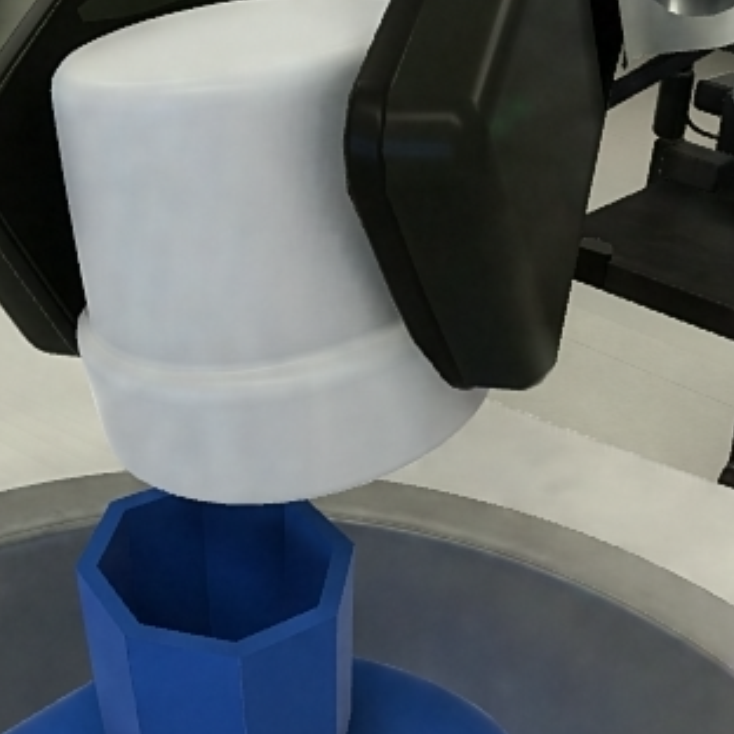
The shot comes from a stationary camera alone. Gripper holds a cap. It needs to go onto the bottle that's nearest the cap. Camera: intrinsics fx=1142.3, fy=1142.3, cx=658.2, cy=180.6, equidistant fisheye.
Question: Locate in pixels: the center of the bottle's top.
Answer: (216, 556)
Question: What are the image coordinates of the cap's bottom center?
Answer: (297, 387)
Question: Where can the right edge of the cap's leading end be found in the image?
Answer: (492, 353)
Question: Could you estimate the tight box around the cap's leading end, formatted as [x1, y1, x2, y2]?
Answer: [106, 297, 495, 507]
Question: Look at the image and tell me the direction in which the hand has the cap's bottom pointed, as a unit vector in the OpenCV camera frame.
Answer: [0.05, 0.93, 0.36]
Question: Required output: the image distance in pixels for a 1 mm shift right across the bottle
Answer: 13.9
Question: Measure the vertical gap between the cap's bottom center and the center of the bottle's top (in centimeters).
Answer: 1.52 cm
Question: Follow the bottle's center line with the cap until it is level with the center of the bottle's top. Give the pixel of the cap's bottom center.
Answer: (294, 569)
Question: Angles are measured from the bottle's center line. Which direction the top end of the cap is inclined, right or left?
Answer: It is inclined to the left.
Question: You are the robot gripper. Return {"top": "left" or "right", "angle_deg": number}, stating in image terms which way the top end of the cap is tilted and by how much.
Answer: {"top": "left", "angle_deg": 13}
